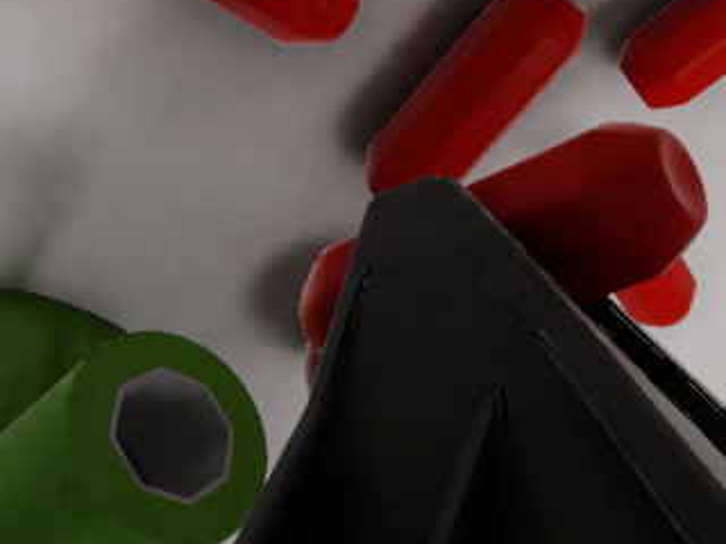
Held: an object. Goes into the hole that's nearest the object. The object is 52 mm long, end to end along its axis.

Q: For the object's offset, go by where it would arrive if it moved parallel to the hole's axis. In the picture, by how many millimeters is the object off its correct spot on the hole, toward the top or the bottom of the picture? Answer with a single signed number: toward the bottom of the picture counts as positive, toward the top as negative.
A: +1 mm

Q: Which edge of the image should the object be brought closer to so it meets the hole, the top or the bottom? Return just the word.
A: top

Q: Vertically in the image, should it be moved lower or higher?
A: Higher

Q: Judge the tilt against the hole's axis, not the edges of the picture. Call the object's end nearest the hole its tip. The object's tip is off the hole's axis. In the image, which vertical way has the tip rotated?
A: Up

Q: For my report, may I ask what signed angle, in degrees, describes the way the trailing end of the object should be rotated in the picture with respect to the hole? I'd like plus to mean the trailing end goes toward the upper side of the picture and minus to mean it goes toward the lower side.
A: +11.8°

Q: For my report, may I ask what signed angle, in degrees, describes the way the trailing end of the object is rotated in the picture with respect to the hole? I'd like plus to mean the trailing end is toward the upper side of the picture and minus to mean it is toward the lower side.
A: -11.8°
